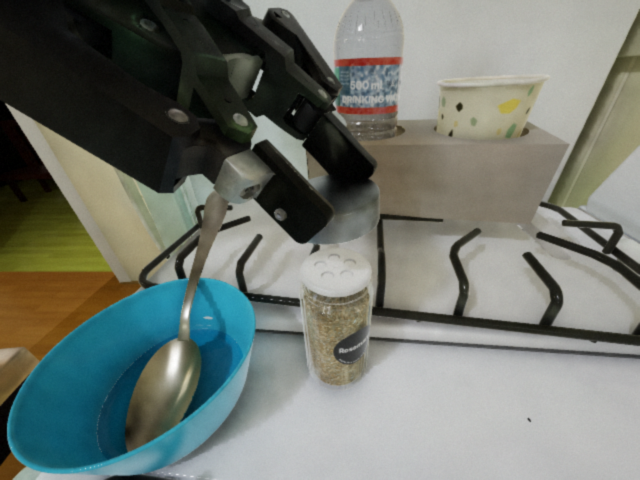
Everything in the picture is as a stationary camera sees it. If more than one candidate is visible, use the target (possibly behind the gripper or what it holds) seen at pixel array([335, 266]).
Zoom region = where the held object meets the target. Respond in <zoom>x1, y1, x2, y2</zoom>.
<zoom>270, 170, 420, 320</zoom>
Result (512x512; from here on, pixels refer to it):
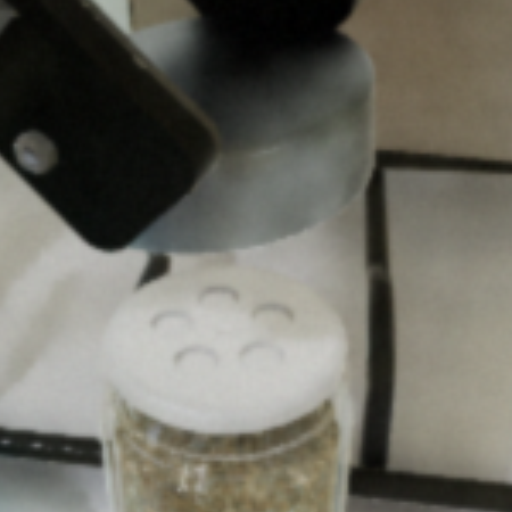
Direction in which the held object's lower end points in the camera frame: [0.13, 0.81, 0.57]
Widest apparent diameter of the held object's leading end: 314 px
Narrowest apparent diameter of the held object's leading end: 161 px
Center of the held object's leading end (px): (214, 164)
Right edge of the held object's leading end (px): (372, 149)
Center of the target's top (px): (224, 329)
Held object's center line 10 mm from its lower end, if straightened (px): (213, 99)
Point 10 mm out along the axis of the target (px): (223, 278)
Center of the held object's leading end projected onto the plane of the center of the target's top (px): (217, 324)
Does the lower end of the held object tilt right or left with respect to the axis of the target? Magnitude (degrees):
Right, 5°
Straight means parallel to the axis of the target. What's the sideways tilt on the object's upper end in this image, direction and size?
Left, 5°
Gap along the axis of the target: 29 mm
